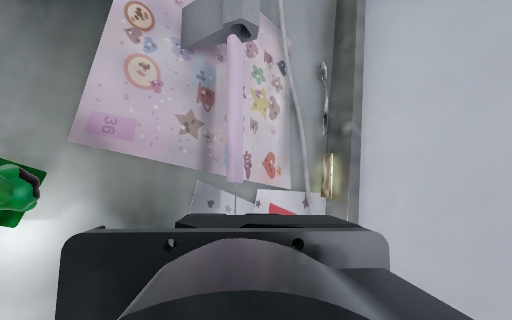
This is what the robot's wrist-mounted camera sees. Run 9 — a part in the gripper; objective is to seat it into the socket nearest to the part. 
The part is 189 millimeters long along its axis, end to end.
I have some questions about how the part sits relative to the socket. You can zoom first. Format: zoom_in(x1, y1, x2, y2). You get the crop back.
zoom_in(160, 10, 260, 110)
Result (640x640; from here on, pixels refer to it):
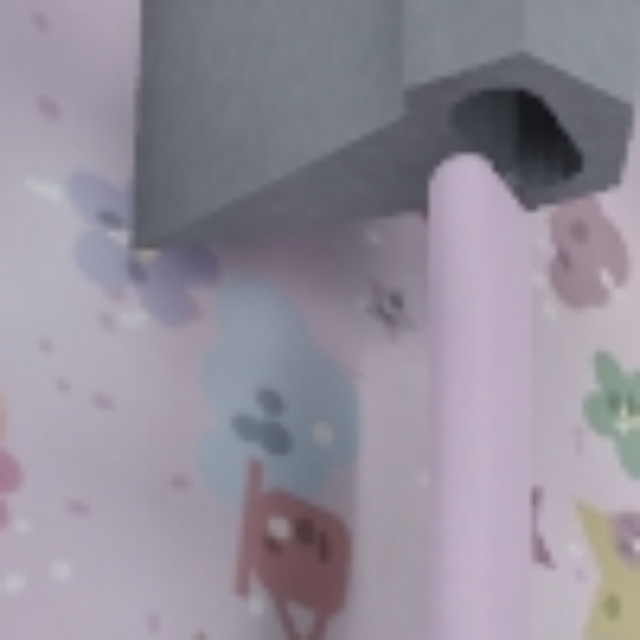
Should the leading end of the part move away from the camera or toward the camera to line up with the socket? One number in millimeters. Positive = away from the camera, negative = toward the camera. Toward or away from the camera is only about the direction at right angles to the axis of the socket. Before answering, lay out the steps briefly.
Leading end at (482, 185), socket at (518, 140)
Gap along the axis ≈ 7.7 mm
Pushed straight in, it lands at (482, 124)
Its miss has a component of 14.4 px toward the camera
Scale that way ≈ 5.5 px/mm
Offset = 14.4 / 5.5 = 2.6 mm
So: 2.6
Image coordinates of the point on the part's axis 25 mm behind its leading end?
(479, 384)
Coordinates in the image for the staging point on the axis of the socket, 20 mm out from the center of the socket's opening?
(516, 298)
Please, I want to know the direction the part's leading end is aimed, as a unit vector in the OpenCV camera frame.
[0.00, -0.99, 0.14]
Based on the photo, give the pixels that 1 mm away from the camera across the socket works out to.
5.4
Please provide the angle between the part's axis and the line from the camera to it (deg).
55
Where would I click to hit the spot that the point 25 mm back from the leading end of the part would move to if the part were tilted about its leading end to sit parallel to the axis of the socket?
(479, 388)
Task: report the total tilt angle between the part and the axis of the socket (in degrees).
2
